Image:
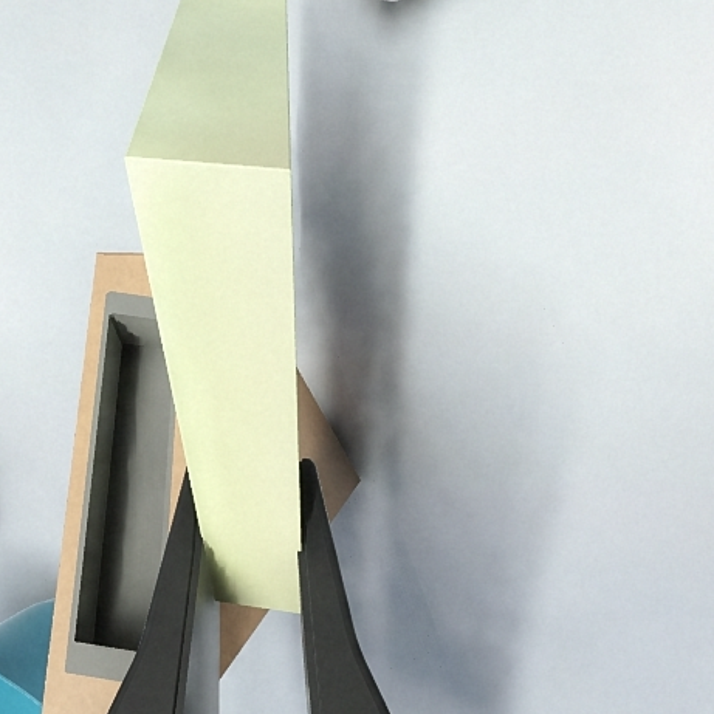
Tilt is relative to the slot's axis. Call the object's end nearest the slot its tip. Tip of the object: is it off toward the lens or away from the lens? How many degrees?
Toward the lens, 23°
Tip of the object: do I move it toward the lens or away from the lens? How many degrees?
Away from the lens, 23°
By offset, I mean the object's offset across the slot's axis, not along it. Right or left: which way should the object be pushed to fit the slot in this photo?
It should be pushed to the left.
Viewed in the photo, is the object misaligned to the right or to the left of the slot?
Right
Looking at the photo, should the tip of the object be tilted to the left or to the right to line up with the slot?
To the right.
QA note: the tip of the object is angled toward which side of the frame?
Left
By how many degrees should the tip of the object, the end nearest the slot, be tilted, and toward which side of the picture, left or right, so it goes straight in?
7° to the right
